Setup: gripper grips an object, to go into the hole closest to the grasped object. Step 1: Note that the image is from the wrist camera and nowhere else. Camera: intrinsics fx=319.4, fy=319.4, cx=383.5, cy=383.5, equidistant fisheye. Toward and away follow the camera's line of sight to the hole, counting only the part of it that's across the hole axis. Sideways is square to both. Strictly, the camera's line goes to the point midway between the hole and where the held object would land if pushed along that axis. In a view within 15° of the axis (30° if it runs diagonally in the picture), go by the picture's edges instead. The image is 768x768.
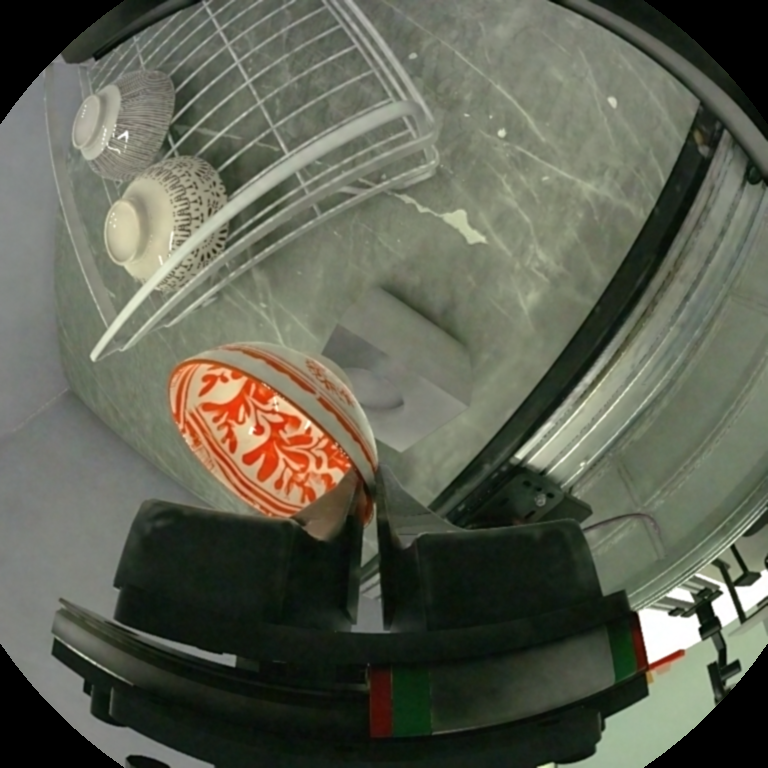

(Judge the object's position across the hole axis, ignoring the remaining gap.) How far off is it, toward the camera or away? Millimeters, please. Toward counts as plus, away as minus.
+15.1 mm
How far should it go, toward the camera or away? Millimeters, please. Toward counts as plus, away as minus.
-15.1 mm
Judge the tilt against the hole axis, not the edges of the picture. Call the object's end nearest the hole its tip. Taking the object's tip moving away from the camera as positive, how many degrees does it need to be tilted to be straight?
-9°
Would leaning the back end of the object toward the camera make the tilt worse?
Yes
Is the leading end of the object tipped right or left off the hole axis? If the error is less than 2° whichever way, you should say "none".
right
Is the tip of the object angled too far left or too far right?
Too far right
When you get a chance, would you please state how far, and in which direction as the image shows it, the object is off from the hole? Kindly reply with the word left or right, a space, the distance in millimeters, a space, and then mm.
left 29.4 mm
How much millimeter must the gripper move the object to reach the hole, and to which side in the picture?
29.4 mm to the right
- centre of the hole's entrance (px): x=365, y=397
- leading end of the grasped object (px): x=317, y=386
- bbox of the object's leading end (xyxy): [284, 350, 355, 416]
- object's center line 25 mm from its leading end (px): x=296, y=413
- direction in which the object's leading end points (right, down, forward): [0.32, -0.57, 0.75]
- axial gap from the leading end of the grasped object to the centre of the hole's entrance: 20.0 mm
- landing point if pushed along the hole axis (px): x=332, y=363
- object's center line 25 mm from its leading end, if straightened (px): x=298, y=418
